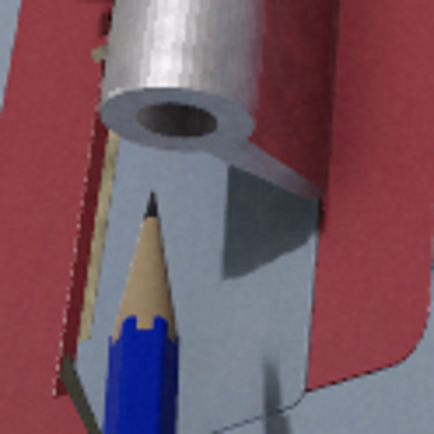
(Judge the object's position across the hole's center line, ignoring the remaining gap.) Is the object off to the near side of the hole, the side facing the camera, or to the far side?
near

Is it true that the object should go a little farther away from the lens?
Yes

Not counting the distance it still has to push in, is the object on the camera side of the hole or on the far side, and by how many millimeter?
On the camera side, 4.2 mm.

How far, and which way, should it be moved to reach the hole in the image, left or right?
1.6 mm right

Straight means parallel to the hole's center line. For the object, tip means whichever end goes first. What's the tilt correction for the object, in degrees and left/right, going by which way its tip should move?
3° right

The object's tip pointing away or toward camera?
away
